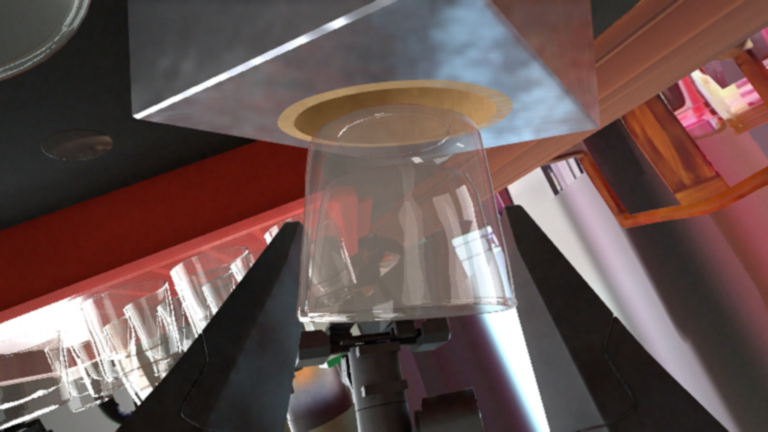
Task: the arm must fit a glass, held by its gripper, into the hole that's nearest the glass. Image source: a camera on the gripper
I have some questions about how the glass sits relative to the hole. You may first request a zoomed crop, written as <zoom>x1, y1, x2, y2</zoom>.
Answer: <zoom>180, 42, 570, 432</zoom>
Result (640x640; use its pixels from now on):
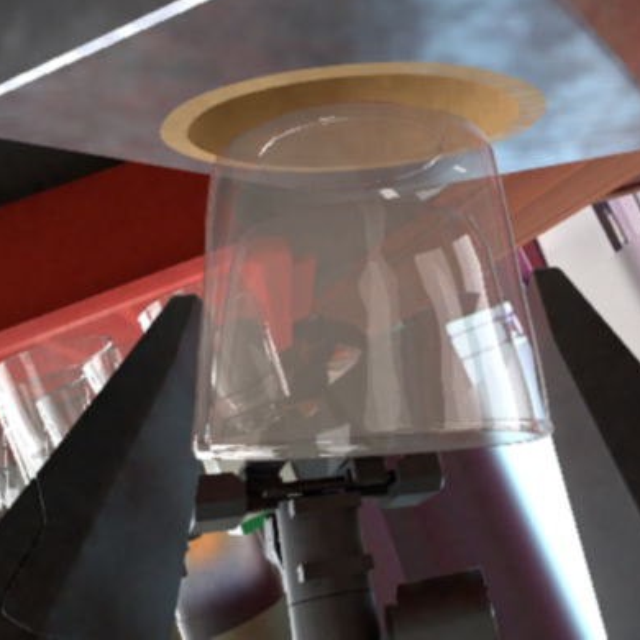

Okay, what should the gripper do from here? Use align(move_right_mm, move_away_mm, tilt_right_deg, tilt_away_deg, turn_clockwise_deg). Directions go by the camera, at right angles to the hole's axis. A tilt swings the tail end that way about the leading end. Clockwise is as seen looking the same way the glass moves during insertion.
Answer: align(-0.1, 2.5, 0, 9, 0)
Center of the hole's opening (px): (352, 132)
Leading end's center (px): (354, 153)
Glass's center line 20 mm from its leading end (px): (360, 269)
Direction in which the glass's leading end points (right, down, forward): [-0.04, -0.98, 0.19]
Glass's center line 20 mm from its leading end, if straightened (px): (361, 272)
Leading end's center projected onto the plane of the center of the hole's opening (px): (352, 127)
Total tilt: 9°
